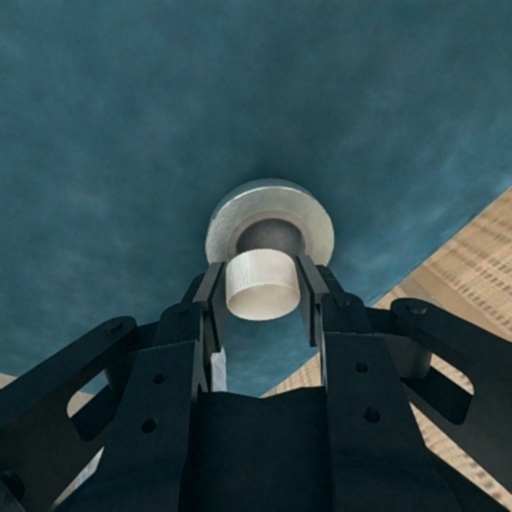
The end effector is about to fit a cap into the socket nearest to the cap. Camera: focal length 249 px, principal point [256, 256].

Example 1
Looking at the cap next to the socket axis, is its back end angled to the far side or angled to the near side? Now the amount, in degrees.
far side, 18 degrees

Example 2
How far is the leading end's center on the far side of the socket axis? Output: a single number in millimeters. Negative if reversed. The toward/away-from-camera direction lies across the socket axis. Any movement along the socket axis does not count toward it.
+2

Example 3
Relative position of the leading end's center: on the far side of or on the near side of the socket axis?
far side
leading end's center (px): [260, 271]
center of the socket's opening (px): [270, 250]
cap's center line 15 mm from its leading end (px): [263, 299]
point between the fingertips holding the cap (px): [262, 283]
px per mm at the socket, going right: 2.0
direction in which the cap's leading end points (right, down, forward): [-0.08, -0.77, 0.64]
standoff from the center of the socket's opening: 14 mm
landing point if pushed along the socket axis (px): [257, 256]
